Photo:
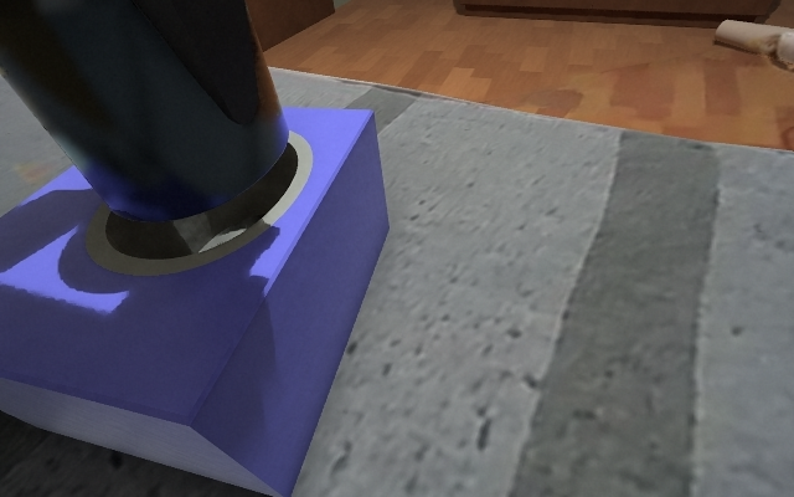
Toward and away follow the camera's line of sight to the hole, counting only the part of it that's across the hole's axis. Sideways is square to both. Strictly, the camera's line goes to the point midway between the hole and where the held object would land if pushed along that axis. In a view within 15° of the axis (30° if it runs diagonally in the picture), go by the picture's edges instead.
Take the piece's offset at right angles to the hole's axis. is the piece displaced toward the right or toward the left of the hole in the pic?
toward the right
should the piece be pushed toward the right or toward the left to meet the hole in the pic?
toward the left
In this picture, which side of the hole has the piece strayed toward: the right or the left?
It has strayed toward the right.
